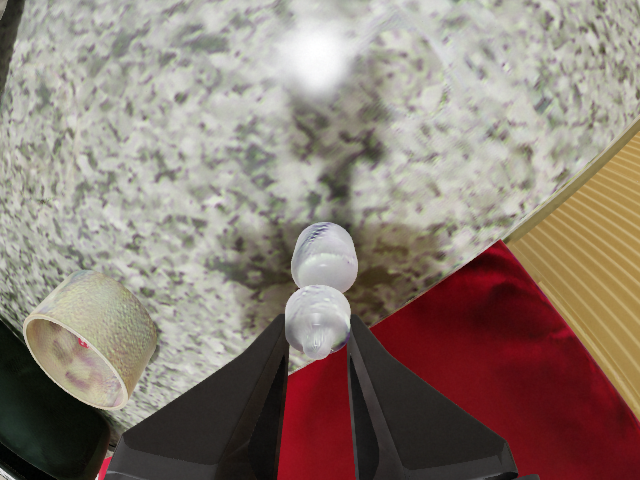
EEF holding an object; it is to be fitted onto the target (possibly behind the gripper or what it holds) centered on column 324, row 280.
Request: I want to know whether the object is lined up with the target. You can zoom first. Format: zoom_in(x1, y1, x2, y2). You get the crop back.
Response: zoom_in(230, 200, 380, 350)
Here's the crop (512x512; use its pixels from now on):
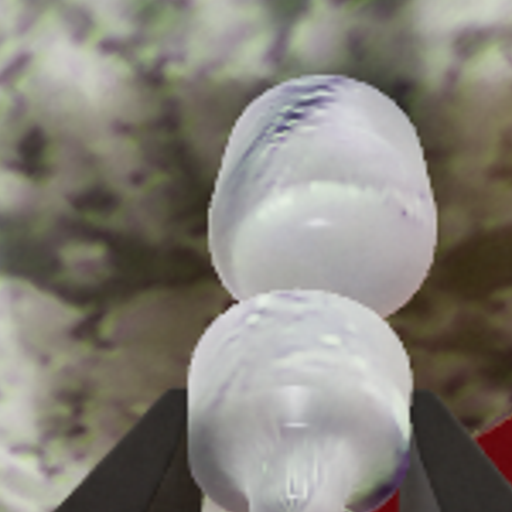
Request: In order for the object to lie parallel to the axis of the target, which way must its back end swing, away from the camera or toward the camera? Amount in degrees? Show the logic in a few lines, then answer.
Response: If it were straight, the object would be seen about 38° from end-on
It's seen about 41° from end-on
Its back end leans 41 - 38 = 3° away from the camera, so its leading end points toward the camera
=> Toward, 3 degrees
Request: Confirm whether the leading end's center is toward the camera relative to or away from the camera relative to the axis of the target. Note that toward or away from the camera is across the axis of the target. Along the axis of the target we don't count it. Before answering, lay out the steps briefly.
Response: Leading end at x=300, y=372, target at x=321, y=273
Gap along the axis ≈ 21.9 mm
Pushed straight on, it lands at x=305, y=259
Its miss has a component of 13.5 px toward the camera
Scale that way ≈ 6.9 px/mm
Offset = 13.5 / 6.9 = 2.0 mm
=> Toward
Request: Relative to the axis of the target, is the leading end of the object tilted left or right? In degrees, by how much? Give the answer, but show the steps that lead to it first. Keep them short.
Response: Leading end at x=300, y=372
10 mm back along its center line: x=298, y=438
If it were straight, that would be at x=297, y=435
The difference has a component of 0.9 px right
At about 10.3 px/mm, that's 0.9 / 10.3 = 0.1 mm
Its back end leans asin(0.1 / 10) = 1° that way, so its leading end points left
=> Left, 1 degree
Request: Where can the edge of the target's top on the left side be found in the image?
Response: x=250, y=271
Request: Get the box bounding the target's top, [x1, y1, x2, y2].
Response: [252, 213, 391, 329]
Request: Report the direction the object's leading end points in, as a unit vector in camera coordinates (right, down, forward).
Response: [0.01, -0.48, 0.88]
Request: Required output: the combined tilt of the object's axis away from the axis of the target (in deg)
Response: 2 degrees
